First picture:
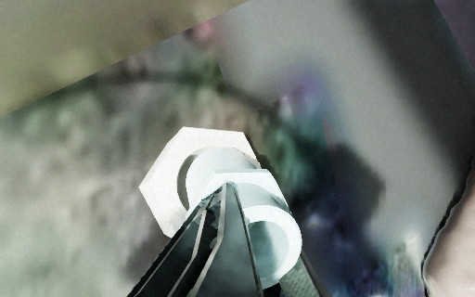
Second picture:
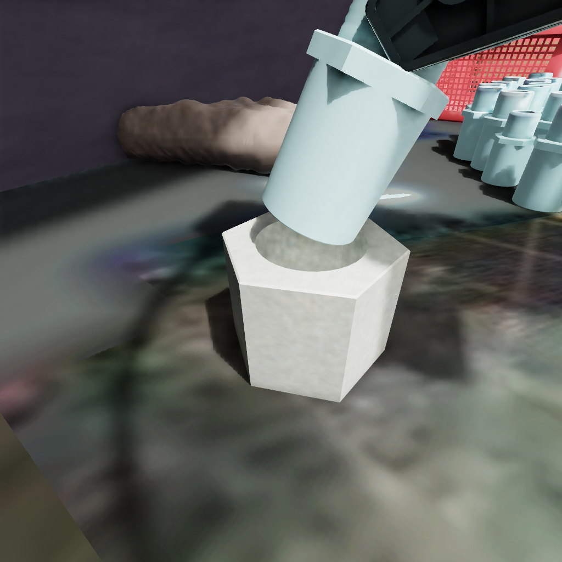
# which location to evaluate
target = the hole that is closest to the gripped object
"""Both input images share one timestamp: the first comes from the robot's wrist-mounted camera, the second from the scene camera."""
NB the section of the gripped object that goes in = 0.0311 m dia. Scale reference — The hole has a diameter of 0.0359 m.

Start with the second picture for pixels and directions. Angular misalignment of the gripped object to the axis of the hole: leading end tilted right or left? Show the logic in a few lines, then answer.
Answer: Leading end at (309, 215)
30 mm back along its center line: (359, 114)
If it were straight, that would be at (313, 104)
The difference has a component of 47.0 px right
At about 4.0 px/mm, that's 47.0 / 4.0 = 11.8 mm
Its rear end leans asin(11.8 / 30) = 23° that way, so its leading end points left
So: Left
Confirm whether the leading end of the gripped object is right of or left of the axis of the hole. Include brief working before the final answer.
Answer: Leading end at (309, 215), hole at (310, 240)
Gap along the axis ≈ 8.7 mm
Pushed straight in, it lands at (308, 240)
Its miss has a component of 2.6 px left
Scale that way ≈ 3.1 px/mm
Offset = 2.6 / 3.1 = 0.8 mm
So: Left
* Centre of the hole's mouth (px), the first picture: (214, 183)
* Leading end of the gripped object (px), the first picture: (220, 180)
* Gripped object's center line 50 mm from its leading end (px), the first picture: (248, 232)
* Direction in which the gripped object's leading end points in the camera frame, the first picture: [-0.22, -0.21, 0.95]
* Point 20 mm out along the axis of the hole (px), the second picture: (313, 178)
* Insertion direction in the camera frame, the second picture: [0.02, 0.81, 0.59]
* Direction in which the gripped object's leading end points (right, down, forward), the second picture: [-0.38, 0.74, 0.56]
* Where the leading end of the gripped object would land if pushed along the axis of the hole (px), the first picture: (214, 182)
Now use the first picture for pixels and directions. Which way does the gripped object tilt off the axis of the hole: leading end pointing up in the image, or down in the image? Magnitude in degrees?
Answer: Up, 19°
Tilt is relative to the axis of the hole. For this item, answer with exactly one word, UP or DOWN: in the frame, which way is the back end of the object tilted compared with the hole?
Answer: DOWN
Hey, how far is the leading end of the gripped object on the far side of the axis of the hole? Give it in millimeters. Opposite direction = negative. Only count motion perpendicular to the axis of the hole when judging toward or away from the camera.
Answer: 0.5
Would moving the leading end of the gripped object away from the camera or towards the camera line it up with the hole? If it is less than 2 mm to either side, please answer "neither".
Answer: neither
